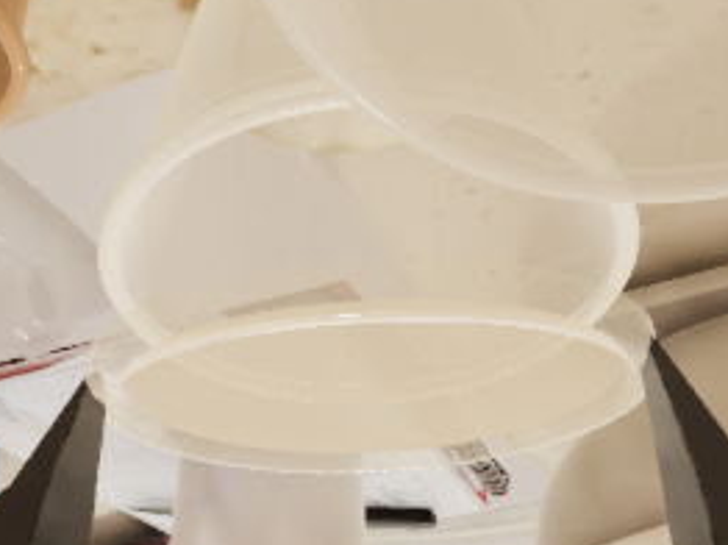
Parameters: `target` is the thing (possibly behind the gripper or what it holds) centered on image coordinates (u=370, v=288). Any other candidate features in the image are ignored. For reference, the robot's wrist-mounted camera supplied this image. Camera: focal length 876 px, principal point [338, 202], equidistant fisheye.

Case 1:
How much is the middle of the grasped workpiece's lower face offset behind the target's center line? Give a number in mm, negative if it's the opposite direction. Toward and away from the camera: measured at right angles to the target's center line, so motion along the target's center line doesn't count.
1.0
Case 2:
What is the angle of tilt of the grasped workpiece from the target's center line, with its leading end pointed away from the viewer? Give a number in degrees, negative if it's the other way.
-9.4
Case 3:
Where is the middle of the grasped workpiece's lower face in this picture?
[373, 378]
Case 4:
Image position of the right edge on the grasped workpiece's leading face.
[644, 360]
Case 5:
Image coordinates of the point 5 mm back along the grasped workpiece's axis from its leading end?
[374, 403]
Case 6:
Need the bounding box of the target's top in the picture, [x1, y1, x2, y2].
[97, 90, 639, 405]
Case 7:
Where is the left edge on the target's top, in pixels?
[105, 299]
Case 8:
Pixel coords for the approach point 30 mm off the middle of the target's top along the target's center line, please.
[377, 424]
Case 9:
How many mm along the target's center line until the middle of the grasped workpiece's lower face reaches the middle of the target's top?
20.0 mm
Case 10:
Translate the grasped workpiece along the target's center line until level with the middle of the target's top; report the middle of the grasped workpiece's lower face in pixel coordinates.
[368, 291]
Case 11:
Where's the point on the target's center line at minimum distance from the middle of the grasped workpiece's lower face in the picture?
[375, 376]
